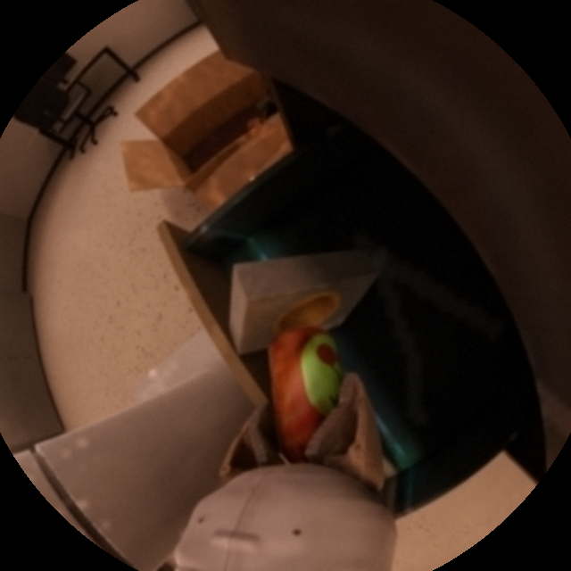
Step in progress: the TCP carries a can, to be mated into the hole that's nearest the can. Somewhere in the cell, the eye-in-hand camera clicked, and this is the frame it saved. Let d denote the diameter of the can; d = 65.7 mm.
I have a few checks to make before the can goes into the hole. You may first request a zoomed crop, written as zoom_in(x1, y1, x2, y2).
zoom_in(200, 250, 410, 460)
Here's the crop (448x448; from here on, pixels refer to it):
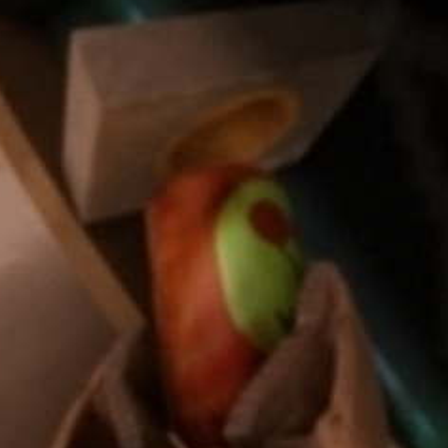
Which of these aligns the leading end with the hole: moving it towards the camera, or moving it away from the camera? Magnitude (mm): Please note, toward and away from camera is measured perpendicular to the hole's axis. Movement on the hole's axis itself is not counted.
Hard to tell from this view: somewhere between 6 mm towards and 5 mm away. I'd look again from closer, or from another side.
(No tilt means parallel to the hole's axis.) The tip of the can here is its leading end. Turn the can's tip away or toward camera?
toward
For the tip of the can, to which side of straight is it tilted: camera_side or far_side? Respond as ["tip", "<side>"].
["tip", "far_side"]
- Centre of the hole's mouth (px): x=229, y=141
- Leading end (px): x=213, y=190
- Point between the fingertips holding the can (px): x=235, y=307
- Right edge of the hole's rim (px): x=289, y=109
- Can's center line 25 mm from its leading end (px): x=222, y=236
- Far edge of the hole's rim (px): x=238, y=163
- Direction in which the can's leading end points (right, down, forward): [-0.12, -0.69, 0.71]
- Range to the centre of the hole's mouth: 23.0 cm
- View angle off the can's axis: 59 degrees
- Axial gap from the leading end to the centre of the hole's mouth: 17 mm
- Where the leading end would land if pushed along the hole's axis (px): x=198, y=160
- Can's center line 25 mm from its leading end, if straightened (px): x=236, y=235
